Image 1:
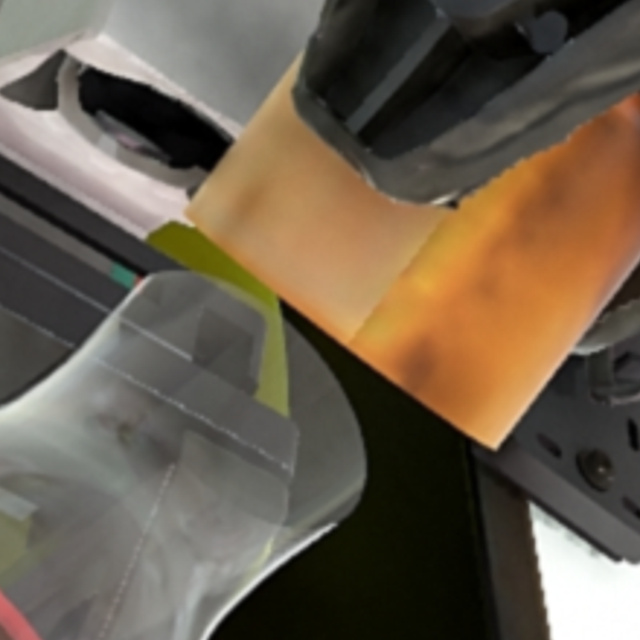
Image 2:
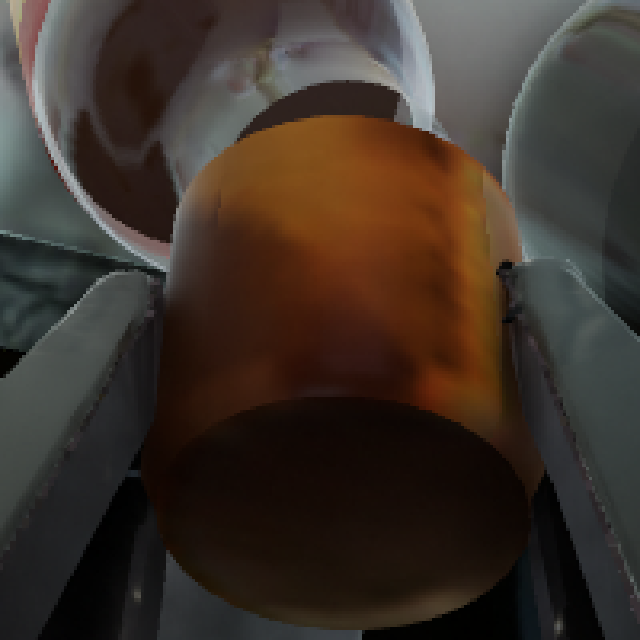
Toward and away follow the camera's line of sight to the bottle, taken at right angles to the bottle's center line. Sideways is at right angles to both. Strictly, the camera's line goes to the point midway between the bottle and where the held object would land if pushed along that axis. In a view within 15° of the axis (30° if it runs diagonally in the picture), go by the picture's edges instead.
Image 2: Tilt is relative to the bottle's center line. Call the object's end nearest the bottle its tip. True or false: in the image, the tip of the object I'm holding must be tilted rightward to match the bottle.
False

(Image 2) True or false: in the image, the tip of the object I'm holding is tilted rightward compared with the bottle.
True

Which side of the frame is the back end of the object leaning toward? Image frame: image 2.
Left

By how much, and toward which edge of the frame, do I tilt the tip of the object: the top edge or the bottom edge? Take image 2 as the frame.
26.5° toward the bottom edge

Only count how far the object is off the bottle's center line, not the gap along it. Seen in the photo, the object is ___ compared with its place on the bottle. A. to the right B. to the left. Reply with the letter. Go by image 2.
B

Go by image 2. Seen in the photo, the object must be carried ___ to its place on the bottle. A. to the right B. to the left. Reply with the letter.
A
